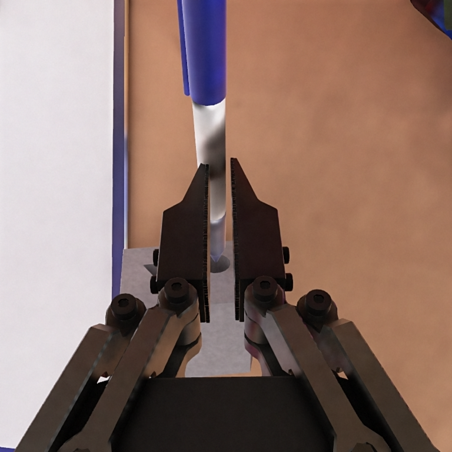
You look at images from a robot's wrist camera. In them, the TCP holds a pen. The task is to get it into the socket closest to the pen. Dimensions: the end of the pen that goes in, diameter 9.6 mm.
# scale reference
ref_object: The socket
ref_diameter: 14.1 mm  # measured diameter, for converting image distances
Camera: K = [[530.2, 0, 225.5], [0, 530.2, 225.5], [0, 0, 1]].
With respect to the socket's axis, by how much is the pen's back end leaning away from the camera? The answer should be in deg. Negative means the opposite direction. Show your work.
If it were straight, the pen would be seen about 51° from end-on
It's seen about 26° from end-on
Its back end leans 51 - 26 = 25° towards the camera, so its leading end points away from the camera
Answer: -25

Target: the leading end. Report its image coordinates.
[216, 261]

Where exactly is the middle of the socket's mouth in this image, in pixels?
[215, 263]

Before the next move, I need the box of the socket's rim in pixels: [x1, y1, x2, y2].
[200, 254, 230, 273]

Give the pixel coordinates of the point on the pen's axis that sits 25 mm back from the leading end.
[214, 236]

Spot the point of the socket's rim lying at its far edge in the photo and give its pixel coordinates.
[215, 254]

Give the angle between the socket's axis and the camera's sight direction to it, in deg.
51

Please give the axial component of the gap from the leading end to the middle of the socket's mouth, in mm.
1.5

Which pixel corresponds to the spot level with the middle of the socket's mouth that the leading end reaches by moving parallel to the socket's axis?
[216, 263]
